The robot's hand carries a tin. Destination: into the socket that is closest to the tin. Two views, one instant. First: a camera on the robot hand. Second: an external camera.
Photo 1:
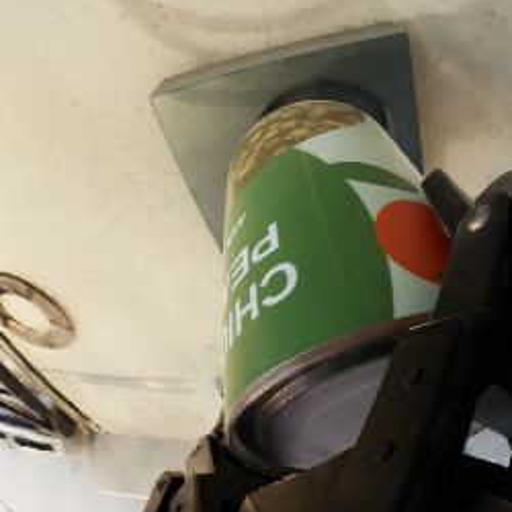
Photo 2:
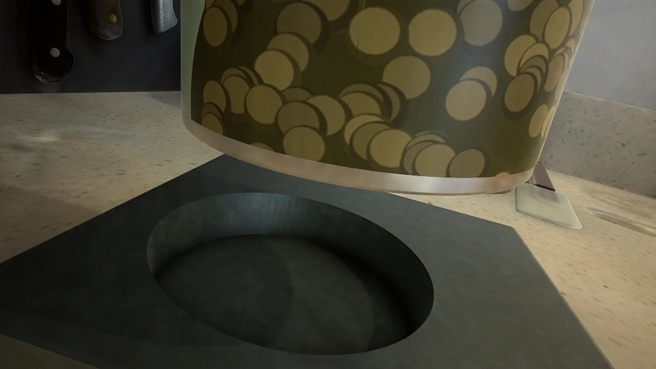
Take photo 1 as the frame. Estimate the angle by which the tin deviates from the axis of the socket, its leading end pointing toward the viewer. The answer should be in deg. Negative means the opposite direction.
-3
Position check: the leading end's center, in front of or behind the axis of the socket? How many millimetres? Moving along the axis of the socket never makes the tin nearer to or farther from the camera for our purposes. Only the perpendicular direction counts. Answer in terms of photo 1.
in front, 5 mm
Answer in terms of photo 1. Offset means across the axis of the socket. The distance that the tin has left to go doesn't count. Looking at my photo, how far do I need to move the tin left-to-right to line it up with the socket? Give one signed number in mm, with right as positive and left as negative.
+8 mm
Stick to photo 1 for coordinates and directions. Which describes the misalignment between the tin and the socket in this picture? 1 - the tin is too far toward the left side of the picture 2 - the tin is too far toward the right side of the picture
1
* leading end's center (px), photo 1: (314, 182)
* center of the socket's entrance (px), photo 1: (325, 147)
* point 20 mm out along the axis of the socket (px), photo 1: (329, 167)
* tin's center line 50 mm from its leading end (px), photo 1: (339, 256)
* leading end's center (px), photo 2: (355, 130)
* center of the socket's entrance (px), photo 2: (298, 248)
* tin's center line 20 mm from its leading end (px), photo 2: (371, 37)
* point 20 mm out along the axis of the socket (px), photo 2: (313, 181)
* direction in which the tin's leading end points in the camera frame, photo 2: [-0.13, 0.92, 0.36]
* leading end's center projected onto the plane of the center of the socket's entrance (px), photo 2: (321, 265)
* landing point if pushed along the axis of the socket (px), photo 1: (308, 142)
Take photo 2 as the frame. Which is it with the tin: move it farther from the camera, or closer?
Move it farther from the camera, 6 mm.
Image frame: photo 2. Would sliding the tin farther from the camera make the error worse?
No
